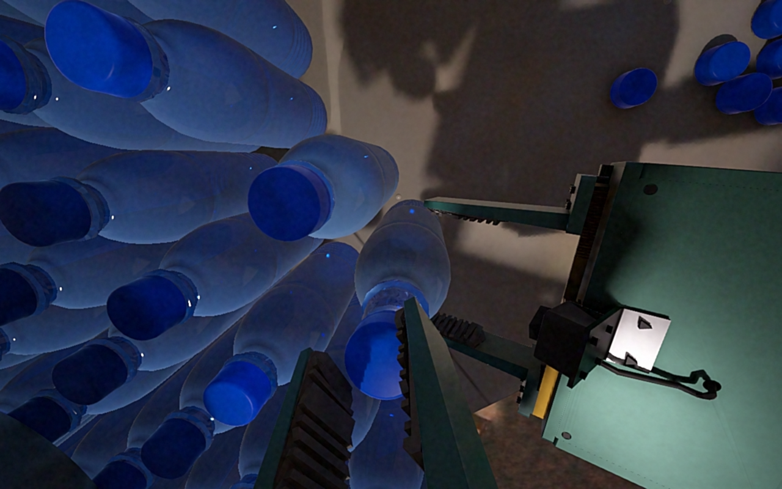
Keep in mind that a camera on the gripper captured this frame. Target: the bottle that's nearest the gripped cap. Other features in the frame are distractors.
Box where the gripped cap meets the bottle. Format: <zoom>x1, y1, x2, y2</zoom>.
<zoom>340, 290, 460, 410</zoom>
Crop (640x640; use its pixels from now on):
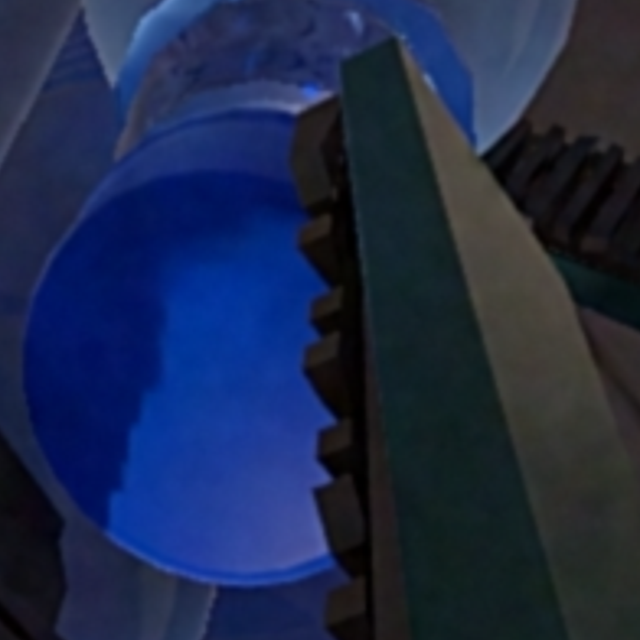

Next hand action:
Tilt the gripped cap's rear end 6° to the right and 10° further from the camera, pivoting on its leading end. Shift the gripped cap 3.0 mm nearer to the camera. Then push it straight on.
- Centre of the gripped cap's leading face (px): [260, 299]
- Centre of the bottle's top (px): [274, 222]
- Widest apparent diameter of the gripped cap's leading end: 401 px
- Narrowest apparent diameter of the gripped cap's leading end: 366 px
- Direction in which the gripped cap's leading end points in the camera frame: [0.18, -0.09, 0.98]
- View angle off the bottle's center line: 33°
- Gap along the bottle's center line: 5.6 mm
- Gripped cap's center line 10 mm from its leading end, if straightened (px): [243, 389]
